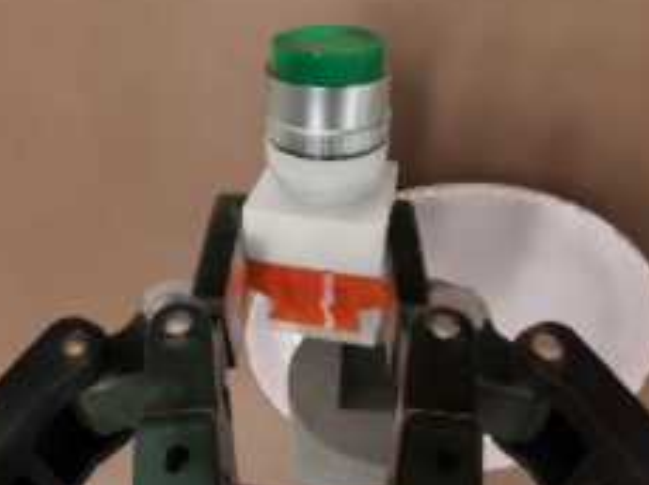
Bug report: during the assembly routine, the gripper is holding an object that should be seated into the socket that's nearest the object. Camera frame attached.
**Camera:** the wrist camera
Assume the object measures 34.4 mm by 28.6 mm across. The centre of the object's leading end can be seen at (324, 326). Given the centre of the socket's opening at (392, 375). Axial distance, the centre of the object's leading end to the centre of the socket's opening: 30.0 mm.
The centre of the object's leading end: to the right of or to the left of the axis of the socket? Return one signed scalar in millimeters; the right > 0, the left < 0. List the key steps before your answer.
Leading end at (324, 326), socket at (392, 375)
Gap along the axis ≈ 30.0 mm
Pushed straight in, it lands at (323, 388)
Its miss has a component of 67.9 px to the left
Scale that way ≈ 3.04 px/mm
Offset = 67.9 / 3.04 = 22.3 mm
Answer: -22.3
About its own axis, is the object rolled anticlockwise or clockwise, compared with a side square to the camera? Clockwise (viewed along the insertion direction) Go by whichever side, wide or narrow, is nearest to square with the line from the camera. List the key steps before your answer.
Across its leading end, its midline runs from (273, 317) to (376, 333)
Square to the camera, that would run from (271, 324) to (376, 326)
So it's rolled about 11° clockwise
Answer: clockwise
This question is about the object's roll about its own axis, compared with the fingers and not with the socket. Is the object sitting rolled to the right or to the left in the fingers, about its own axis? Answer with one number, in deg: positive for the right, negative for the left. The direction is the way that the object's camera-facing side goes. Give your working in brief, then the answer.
Across its leading end, its midline runs from (273, 317) to (376, 333)
Square in the fingers, that would run from (271, 325) to (376, 326)
So it's rolled about 11° to the left
Answer: -11
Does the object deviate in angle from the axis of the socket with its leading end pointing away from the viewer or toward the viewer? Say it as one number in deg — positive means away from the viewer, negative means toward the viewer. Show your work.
If it were straight, the object would be seen about 44° from end-on
It's seen about 43° from end-on
Its back end leans 44 - 43 = 1° toward the viewer, so its leading end points away from the viewer
Answer: 1
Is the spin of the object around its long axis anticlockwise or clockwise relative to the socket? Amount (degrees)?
8° clockwise
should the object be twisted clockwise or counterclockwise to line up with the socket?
counterclockwise
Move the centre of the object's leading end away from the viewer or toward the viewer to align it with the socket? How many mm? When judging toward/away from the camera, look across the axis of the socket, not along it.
8.1 mm away
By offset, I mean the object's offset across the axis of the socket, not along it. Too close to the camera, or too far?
Too close.
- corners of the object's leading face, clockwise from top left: (278, 306), (378, 321), (374, 346), (268, 330)
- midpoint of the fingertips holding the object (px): (318, 231)
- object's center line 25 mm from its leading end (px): (325, 259)
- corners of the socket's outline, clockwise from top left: (341, 341), (440, 344), (448, 411), (337, 409)
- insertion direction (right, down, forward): [-0.01, 0.84, 0.55]
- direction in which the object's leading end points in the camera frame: [-0.01, 0.83, 0.56]
